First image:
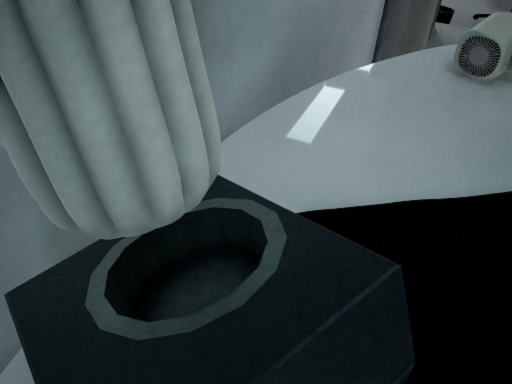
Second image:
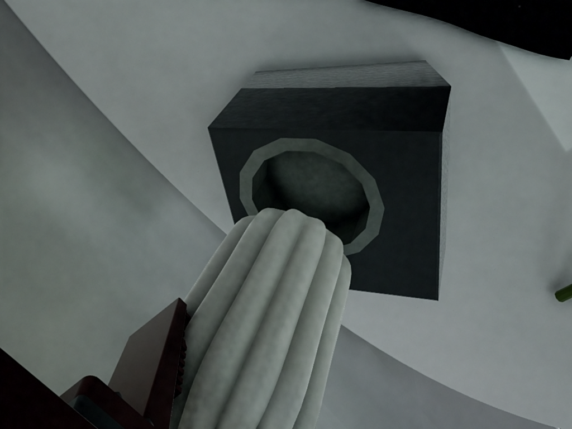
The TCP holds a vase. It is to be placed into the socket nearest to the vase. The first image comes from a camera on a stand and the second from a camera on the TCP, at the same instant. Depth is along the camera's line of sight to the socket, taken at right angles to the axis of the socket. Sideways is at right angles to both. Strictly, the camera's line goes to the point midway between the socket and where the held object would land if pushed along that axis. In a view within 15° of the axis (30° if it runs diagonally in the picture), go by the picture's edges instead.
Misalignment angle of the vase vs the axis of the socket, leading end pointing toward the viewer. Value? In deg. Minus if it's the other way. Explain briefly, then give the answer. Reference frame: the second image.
Leading end at (292, 250)
50 mm back along its center line: (256, 332)
If it were straight, that would be at (252, 337)
The difference has a component of 6.4 px toward the viewer
At about 1.51 px/mm, that's 6.4 / 1.51 = 4.2 mm
Its tail end leans asin(4.2 / 50) = 5° that way, so its leading end points away from the viewer
=> -5

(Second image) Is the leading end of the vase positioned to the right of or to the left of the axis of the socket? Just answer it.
Right

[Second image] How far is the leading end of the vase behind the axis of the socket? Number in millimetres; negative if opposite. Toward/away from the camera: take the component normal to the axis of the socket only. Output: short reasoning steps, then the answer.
The second image: leading end at (292, 250), socket at (308, 203)
The first image: leading end at (141, 197), socket at (185, 256)
Let g be the gap along the axis, d the offset away from the second image's camera, and s the offset to the right in the second image
s ≈ 2.5 mm
In the second image it looks 22.1 mm out along the axis: 0.66 g + 0.75 d - 0.01 s = 22.1
In the first image it looks -5.0 mm across the axis (right is positive): -0.98 d - 0.21 s = -5.0
Solving: g = 28.3 mm, d = 4.6 mm
=> 4.6
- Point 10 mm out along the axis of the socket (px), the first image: (175, 234)
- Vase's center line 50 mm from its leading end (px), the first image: (84, 37)
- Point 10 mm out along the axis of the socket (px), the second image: (302, 215)
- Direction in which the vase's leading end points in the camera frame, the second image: [0.28, -0.56, 0.78]
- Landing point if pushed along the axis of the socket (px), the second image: (310, 211)
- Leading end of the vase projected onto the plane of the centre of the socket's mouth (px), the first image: (173, 264)
